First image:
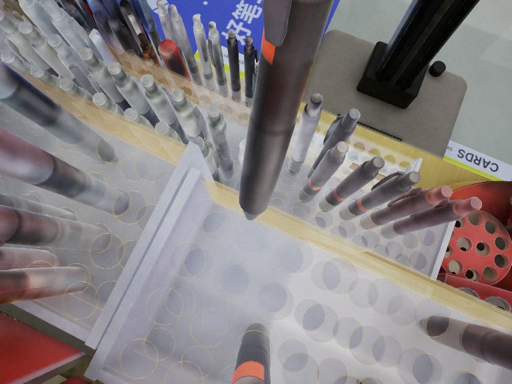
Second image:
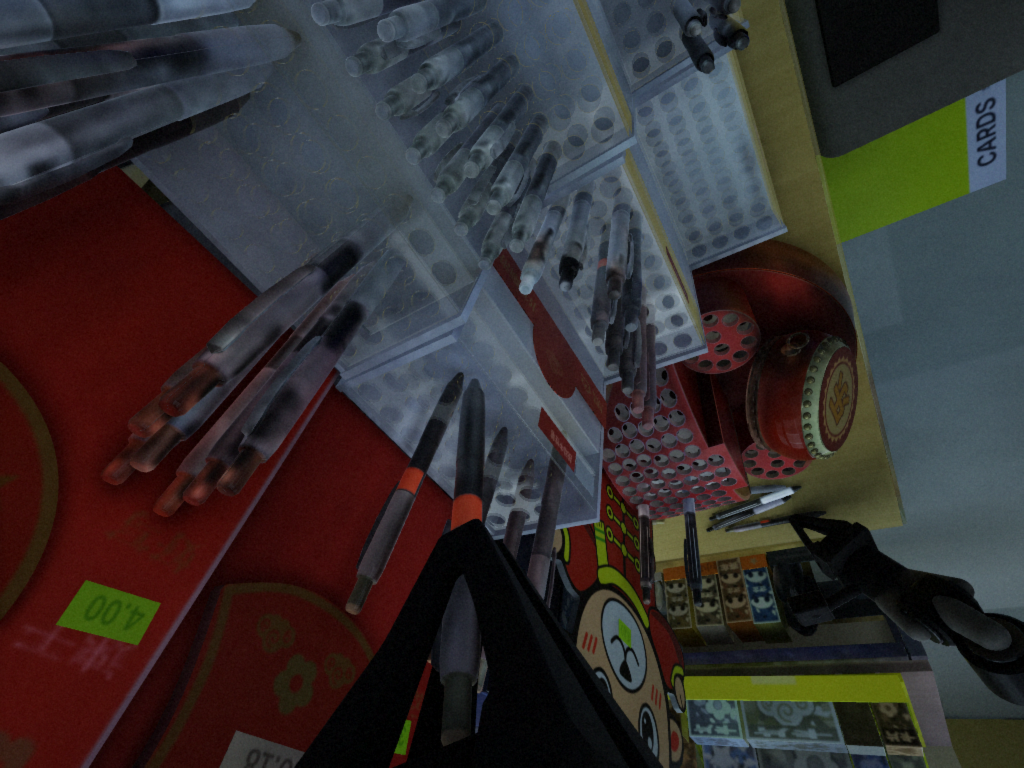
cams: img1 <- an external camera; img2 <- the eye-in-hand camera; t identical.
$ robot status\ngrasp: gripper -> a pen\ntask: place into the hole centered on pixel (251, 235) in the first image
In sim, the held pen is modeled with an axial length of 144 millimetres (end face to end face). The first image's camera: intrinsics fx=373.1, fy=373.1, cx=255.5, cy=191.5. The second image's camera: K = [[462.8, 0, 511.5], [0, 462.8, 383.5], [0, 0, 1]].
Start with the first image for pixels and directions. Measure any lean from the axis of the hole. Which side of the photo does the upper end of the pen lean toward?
The right.
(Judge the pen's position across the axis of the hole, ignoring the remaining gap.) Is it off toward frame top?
Yes
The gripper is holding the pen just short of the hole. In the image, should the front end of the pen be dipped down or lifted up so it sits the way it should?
up
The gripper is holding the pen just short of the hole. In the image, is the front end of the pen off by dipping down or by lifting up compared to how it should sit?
down
